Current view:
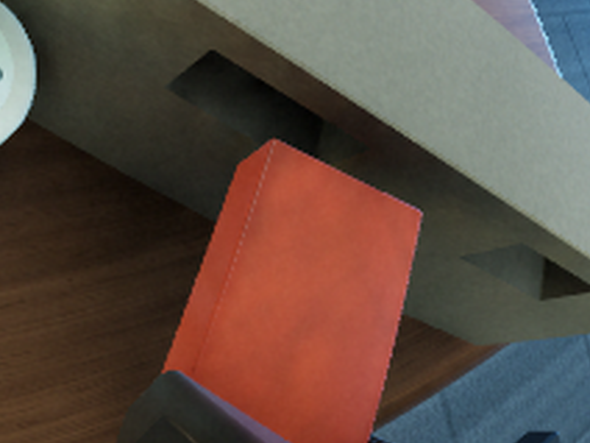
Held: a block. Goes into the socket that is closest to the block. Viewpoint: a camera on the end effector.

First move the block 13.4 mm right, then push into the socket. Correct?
Not yet. That move goes the wrong way. Turn the block 8° clockwise, as seen from its rear end. Move the block 13.4 mm left. Then push it straight in.
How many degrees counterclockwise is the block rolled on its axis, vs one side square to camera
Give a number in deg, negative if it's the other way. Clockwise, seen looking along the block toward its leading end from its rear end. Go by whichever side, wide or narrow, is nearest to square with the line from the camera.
-25
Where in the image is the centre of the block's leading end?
(330, 187)
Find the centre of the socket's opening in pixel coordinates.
(266, 118)
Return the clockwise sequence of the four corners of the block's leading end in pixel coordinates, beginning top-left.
(237, 163), (273, 135), (424, 210), (377, 229)
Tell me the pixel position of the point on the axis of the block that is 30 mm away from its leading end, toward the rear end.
(277, 367)
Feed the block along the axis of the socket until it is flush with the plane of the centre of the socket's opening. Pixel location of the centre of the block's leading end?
(343, 137)
